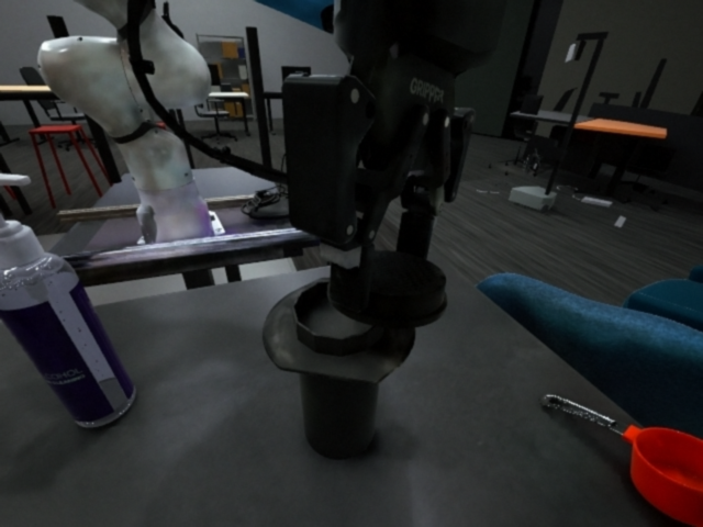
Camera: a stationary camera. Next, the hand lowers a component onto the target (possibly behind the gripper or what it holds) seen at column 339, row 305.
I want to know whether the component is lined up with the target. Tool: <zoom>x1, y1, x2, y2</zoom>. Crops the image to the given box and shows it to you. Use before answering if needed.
<zoom>160, 120, 530, 490</zoom>
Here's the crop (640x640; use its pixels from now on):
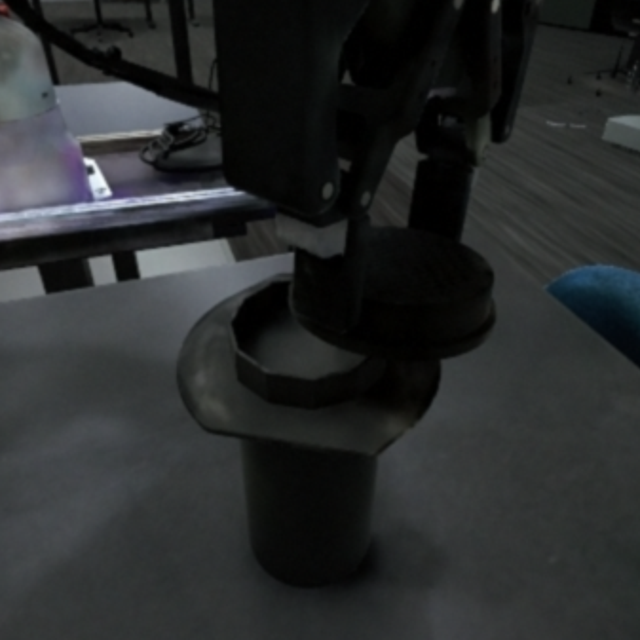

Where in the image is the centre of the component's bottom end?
[390, 303]

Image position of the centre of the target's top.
[309, 320]

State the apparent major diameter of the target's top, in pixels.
163

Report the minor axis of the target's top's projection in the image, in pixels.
104

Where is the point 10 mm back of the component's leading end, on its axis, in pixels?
[393, 279]

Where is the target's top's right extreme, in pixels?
[391, 324]

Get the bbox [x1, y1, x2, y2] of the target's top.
[228, 275, 390, 379]

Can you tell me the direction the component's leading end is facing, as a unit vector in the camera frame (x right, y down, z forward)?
[-0.07, 0.92, 0.39]

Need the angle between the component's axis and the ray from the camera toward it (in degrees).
62

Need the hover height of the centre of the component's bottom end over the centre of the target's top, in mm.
14

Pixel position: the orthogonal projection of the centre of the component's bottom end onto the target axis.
[309, 292]

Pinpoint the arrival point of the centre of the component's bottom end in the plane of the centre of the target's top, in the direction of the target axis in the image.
[387, 332]

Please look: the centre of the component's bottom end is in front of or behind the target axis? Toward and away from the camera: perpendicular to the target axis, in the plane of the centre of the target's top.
in front

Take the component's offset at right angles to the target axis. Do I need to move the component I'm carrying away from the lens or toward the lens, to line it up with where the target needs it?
I need to move it away from the lens.

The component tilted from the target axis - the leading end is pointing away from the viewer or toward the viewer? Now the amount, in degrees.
8° toward

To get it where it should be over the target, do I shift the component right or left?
left

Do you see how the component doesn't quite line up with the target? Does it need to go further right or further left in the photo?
It needs to go further left.

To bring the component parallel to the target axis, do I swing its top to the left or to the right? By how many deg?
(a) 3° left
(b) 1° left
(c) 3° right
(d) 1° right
a

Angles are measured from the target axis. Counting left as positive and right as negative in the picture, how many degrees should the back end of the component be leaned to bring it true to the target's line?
3°
